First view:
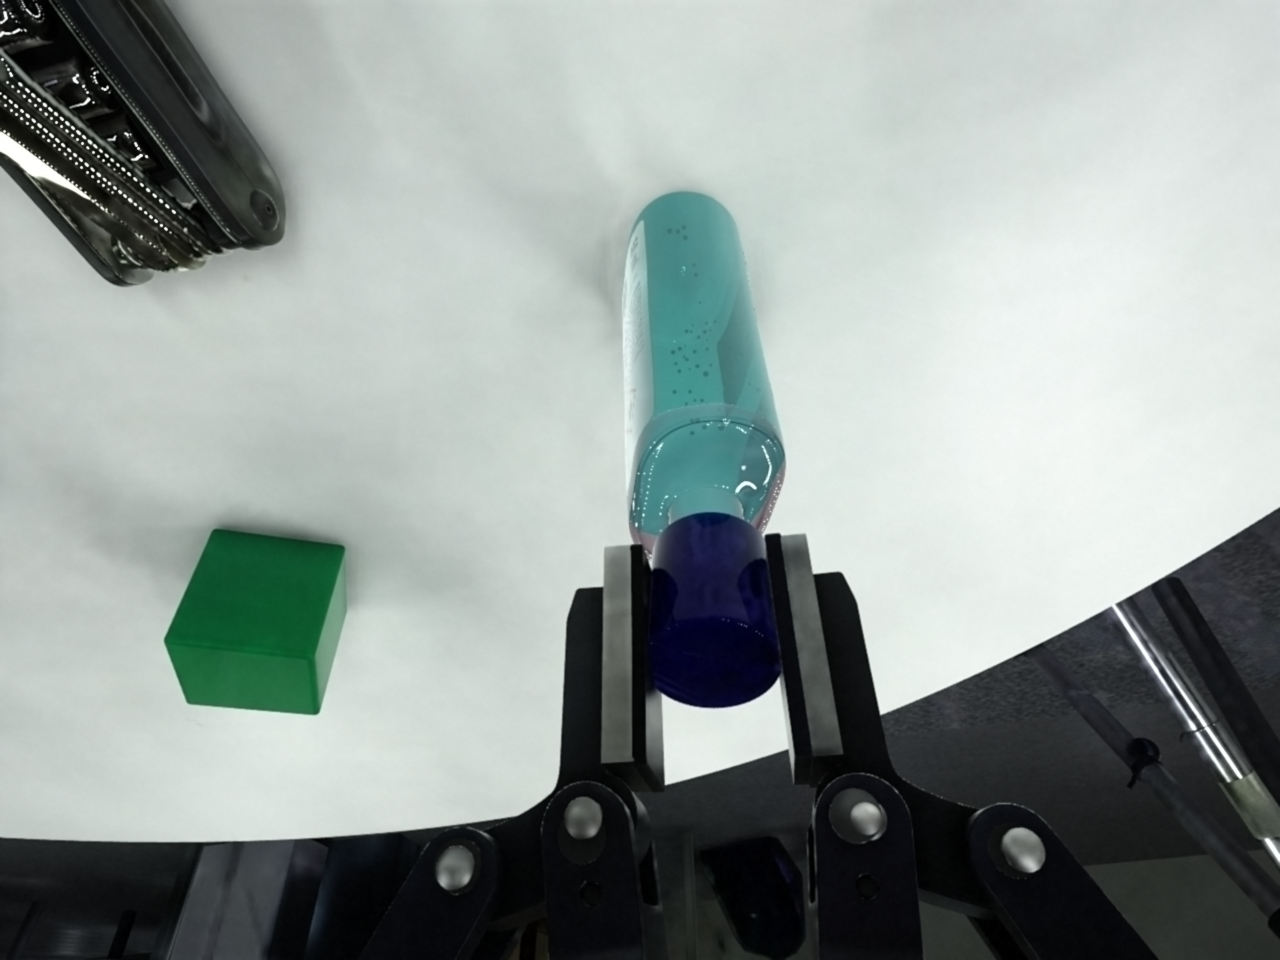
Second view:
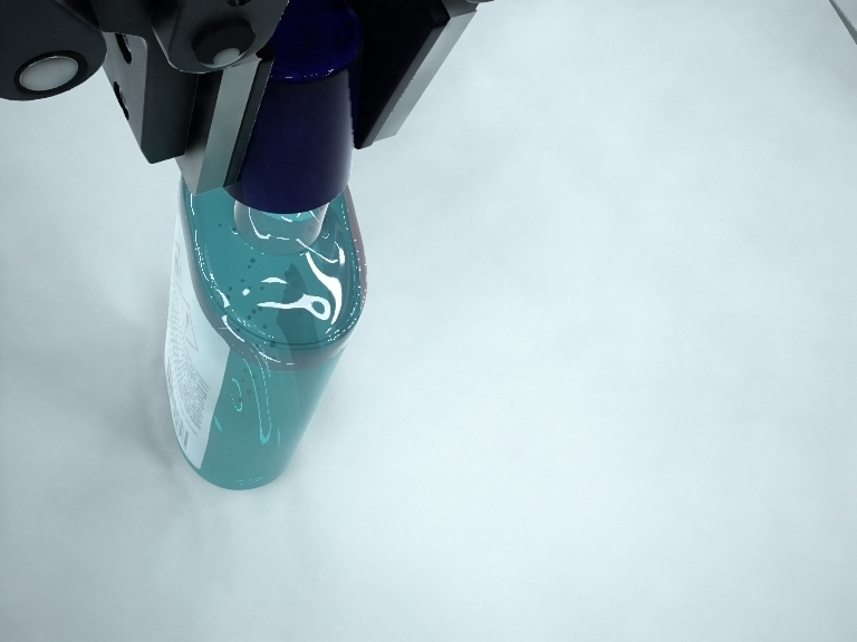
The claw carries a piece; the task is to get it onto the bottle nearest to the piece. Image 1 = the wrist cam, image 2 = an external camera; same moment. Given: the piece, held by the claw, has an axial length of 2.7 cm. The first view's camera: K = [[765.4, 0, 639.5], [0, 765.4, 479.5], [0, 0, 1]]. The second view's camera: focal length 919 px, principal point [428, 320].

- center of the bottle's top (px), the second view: [278, 217]
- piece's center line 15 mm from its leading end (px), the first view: [711, 613]
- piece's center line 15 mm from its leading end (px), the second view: [282, 92]
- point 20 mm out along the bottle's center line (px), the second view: [295, 148]
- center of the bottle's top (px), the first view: [705, 512]
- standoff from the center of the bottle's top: 12.4 mm

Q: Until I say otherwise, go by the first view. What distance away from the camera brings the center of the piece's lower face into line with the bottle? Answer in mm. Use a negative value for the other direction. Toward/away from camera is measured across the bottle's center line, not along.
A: +2.3

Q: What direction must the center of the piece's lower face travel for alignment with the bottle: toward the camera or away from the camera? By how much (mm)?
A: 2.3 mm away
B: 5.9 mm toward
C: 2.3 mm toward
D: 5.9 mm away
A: A
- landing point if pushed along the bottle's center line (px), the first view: [705, 505]
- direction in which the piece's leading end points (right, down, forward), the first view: [0.06, -0.60, 0.80]
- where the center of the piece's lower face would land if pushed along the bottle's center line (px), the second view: [273, 206]

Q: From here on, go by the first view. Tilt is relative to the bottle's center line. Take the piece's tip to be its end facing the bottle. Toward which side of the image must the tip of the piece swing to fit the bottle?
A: Left

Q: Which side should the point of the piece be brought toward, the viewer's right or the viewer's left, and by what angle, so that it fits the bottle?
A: The viewer's left, 3°
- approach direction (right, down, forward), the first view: [-0.02, -0.75, 0.67]
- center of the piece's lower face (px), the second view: [283, 164]
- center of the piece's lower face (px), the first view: [710, 555]

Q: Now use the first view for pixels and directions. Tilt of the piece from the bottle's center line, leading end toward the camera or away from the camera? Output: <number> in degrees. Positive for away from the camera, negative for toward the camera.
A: +12

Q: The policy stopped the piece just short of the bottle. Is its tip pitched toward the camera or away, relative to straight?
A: Its tip is pitched away from the camera.
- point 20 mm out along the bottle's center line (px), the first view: [713, 595]

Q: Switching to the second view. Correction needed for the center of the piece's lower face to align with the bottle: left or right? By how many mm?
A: 1.2 mm right
